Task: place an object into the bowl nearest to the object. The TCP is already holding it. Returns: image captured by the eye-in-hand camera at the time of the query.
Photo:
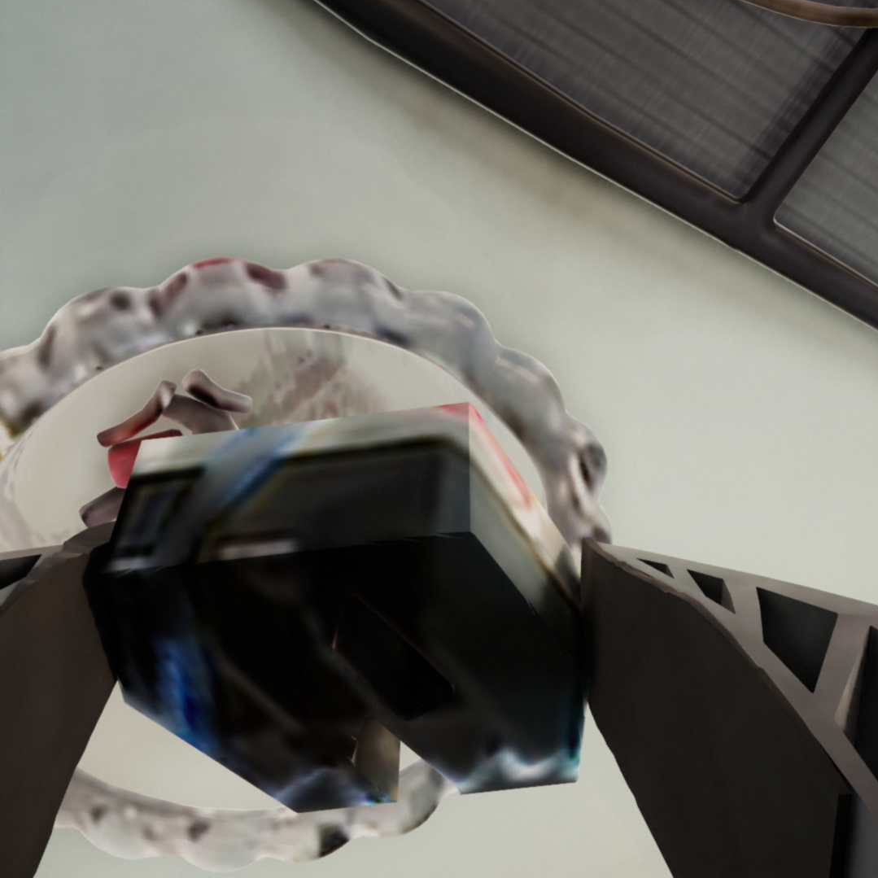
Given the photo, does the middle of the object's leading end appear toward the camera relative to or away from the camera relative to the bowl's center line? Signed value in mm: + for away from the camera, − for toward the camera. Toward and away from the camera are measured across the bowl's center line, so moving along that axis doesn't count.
-12

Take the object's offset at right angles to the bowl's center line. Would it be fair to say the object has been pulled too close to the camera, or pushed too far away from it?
pulled

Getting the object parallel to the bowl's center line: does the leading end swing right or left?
left

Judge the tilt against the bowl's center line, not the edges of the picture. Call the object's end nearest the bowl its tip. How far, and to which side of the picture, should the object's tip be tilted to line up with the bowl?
9° to the left

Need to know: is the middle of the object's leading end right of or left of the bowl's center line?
right

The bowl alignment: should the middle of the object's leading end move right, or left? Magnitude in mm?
left, 12 mm

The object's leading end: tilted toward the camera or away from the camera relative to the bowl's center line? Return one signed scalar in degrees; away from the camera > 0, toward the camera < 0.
-15

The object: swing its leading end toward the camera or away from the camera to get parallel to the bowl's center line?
away

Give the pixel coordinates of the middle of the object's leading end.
(373, 566)

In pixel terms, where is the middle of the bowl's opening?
(278, 611)

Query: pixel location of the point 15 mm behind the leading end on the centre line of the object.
(371, 683)

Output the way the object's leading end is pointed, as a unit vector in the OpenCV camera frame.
[-0.09, -0.66, 0.75]

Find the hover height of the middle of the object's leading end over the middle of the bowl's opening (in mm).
10 mm

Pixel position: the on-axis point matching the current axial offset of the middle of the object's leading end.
(283, 667)

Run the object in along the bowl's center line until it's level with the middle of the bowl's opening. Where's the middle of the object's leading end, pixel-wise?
(362, 516)
